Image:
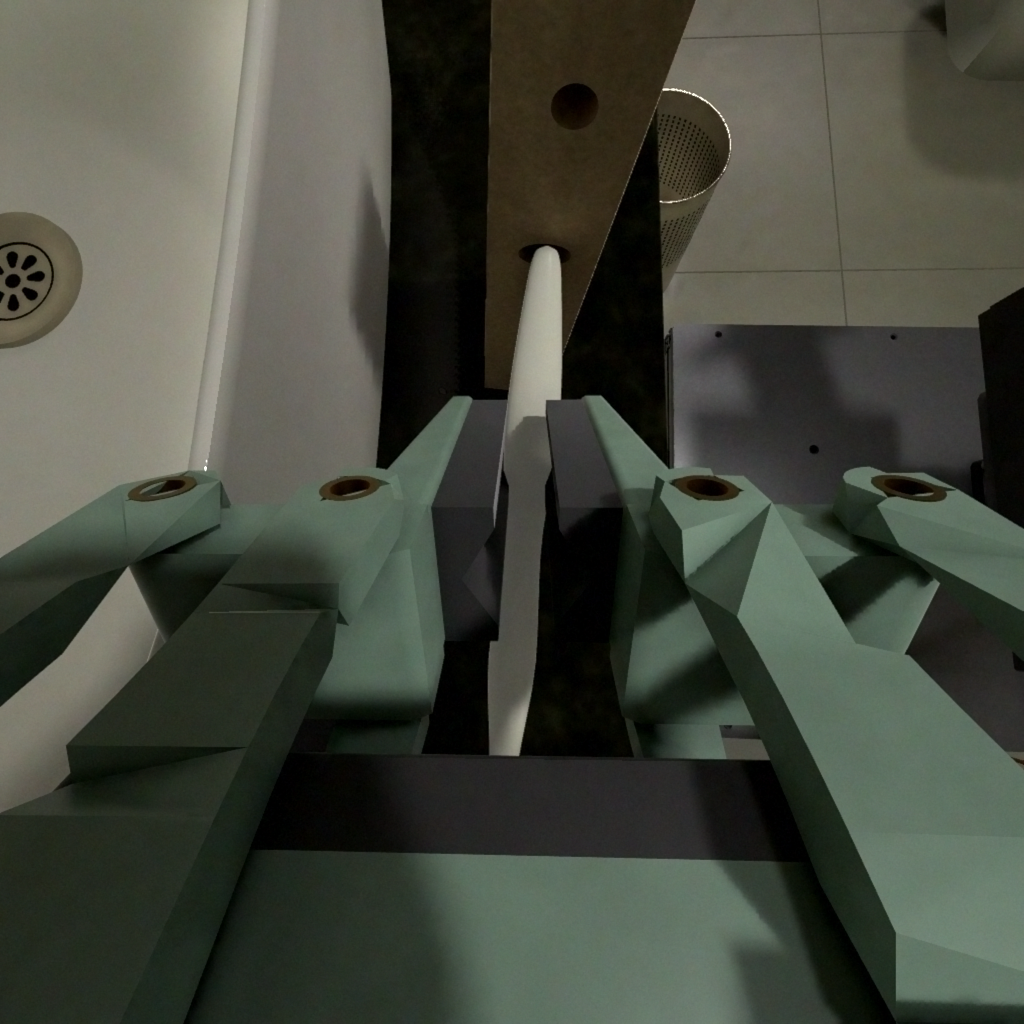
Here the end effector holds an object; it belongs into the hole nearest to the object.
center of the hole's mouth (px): [544, 254]
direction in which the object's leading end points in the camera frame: [0.09, -0.98, 0.20]

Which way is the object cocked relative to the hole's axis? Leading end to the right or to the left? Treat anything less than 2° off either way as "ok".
ok
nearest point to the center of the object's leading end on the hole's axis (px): [544, 261]
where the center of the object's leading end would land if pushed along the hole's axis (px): [547, 240]
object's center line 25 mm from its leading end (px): [539, 336]
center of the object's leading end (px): [547, 247]

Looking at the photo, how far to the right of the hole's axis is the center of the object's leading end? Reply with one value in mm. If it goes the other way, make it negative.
+0.5

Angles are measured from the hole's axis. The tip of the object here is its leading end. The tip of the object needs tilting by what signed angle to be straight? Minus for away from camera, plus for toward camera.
+4°

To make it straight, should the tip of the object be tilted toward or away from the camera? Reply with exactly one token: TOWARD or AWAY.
TOWARD

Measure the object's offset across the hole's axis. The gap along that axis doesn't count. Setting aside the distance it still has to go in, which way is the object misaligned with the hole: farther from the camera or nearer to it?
Nearer

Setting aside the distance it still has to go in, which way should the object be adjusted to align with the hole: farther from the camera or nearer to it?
Farther
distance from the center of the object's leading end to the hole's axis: 5.7 mm
